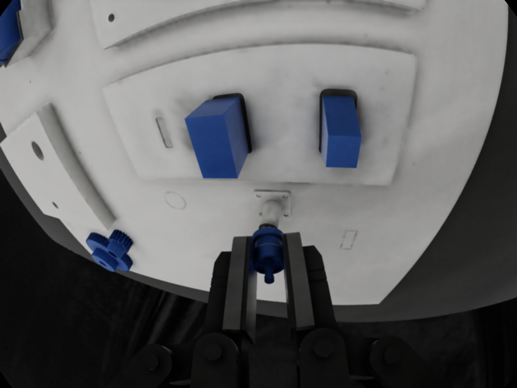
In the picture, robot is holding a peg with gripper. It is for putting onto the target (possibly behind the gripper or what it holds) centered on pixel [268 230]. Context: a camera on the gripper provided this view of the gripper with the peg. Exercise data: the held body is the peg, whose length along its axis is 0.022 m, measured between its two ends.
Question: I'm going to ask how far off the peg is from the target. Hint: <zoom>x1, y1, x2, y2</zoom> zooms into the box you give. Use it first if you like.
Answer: <zoom>230, 200, 330, 300</zoom>
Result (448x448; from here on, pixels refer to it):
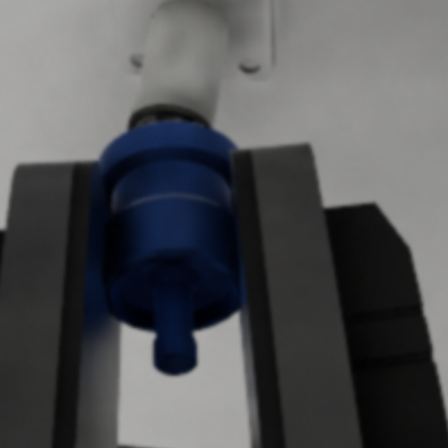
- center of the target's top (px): (169,136)
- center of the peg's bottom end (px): (170,168)
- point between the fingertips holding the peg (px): (172,280)
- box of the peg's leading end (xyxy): [96, 117, 244, 214]
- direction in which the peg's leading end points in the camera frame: [0.01, -0.60, 0.80]
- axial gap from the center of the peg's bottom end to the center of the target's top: 2.6 mm
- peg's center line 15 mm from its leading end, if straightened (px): (144,303)
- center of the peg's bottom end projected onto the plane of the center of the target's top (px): (174,147)
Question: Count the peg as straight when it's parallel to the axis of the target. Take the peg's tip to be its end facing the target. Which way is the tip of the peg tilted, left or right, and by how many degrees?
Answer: Left, 9 degrees
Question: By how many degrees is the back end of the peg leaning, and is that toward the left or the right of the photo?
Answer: 9°, toward the right.
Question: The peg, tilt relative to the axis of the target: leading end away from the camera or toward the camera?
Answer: away
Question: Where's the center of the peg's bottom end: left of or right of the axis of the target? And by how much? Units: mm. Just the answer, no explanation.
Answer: 0.7 mm right
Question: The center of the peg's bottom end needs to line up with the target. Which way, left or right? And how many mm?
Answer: 0.7 mm left
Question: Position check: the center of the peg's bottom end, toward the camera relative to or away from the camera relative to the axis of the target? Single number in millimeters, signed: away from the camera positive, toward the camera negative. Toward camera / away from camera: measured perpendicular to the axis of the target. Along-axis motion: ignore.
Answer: 1.6
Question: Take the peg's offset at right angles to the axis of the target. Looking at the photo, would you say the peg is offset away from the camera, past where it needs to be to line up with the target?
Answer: Yes
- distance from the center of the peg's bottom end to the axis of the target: 1.7 mm
